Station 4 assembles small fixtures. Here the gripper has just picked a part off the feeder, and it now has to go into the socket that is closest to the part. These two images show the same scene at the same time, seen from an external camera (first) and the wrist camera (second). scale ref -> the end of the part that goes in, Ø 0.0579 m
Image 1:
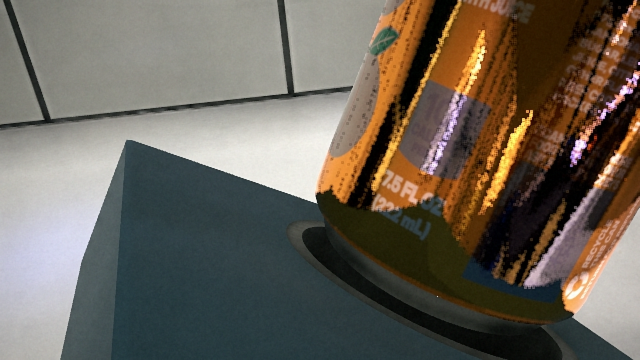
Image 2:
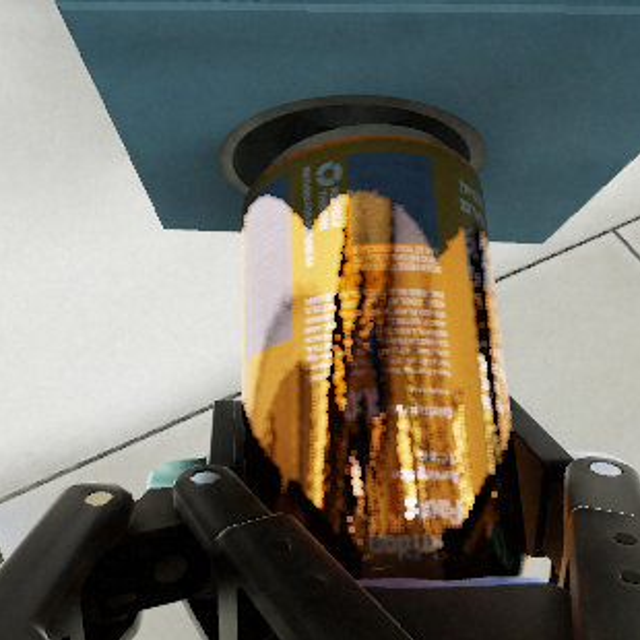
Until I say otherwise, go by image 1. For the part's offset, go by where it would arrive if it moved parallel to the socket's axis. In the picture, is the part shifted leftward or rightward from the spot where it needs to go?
It's shifted leftward.
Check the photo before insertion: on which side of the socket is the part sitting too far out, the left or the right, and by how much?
The left, 1.4 mm
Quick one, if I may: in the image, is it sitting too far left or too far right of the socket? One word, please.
left
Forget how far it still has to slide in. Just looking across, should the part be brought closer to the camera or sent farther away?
farther away
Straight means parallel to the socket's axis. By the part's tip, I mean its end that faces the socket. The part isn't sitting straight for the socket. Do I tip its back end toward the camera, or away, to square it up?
Away
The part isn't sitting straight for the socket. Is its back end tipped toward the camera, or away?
Toward
